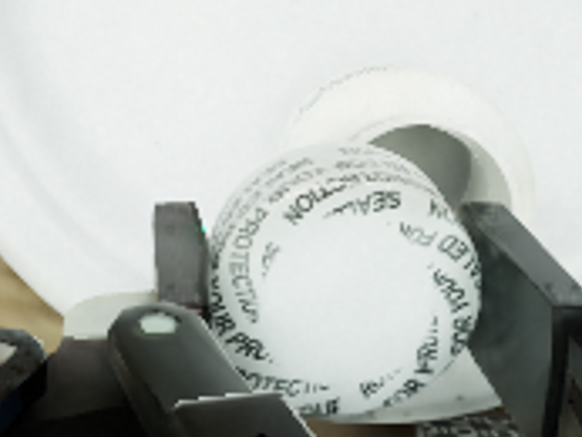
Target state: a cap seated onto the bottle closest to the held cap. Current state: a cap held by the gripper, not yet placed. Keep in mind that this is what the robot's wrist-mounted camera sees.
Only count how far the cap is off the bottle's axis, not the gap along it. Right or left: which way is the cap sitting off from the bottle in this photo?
left
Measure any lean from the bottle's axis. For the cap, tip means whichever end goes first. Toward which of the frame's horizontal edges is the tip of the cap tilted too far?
Toward the top edge
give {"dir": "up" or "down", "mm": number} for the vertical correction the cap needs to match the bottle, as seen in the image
{"dir": "up", "mm": 5.2}
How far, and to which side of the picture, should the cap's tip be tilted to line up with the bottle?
7° to the right
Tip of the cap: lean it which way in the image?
Right
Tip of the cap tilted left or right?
Left
